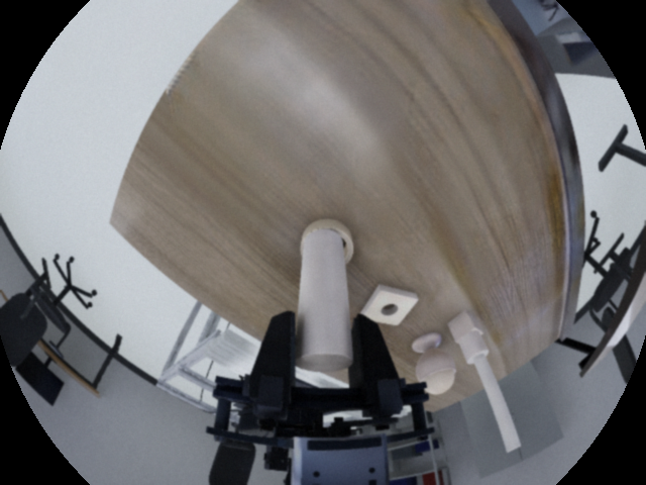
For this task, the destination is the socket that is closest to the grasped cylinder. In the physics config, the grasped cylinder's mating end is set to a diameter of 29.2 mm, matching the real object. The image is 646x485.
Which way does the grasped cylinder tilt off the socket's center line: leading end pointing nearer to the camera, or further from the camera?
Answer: nearer

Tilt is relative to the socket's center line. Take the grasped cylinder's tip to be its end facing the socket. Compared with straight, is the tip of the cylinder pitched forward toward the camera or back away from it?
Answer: The tip is pitched forward toward the camera.

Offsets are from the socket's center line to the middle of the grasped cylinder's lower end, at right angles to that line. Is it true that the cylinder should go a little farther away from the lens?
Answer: Yes

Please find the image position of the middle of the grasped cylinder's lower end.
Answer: (323, 244)

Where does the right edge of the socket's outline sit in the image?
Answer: (348, 251)

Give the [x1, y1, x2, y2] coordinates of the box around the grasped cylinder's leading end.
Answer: [303, 228, 342, 258]

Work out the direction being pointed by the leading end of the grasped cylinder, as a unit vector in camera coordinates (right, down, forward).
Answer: [-0.01, -0.65, 0.76]

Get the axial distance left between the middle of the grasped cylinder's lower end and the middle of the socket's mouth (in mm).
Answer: 2 mm

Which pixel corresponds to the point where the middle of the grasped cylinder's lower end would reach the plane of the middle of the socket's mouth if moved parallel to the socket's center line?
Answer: (323, 242)
